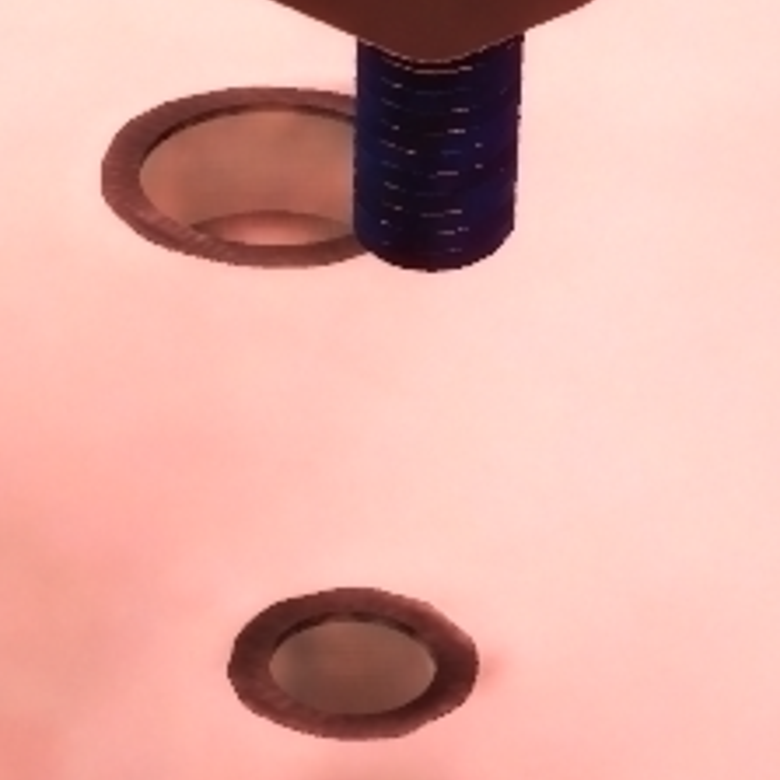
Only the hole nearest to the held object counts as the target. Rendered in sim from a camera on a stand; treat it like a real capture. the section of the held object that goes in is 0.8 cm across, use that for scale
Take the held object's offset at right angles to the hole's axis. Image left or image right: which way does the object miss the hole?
Image right
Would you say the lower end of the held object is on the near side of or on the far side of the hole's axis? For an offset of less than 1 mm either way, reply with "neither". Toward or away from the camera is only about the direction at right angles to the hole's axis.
far side
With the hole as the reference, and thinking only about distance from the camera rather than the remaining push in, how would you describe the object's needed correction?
Closer to the camera
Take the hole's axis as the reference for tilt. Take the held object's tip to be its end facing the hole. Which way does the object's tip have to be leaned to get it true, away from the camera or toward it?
Toward
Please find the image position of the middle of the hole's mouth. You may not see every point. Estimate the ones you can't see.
(352, 661)
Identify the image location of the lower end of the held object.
(433, 222)
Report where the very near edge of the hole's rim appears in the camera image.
(350, 714)
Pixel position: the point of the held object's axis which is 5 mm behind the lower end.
(436, 145)
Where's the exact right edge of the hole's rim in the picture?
(436, 665)
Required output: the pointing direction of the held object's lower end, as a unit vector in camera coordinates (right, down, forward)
[0.02, 0.73, 0.69]
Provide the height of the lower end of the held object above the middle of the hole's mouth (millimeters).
26.4 mm
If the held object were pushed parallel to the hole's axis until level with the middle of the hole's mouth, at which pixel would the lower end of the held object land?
(416, 644)
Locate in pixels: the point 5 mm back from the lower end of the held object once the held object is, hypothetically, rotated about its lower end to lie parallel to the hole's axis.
(437, 135)
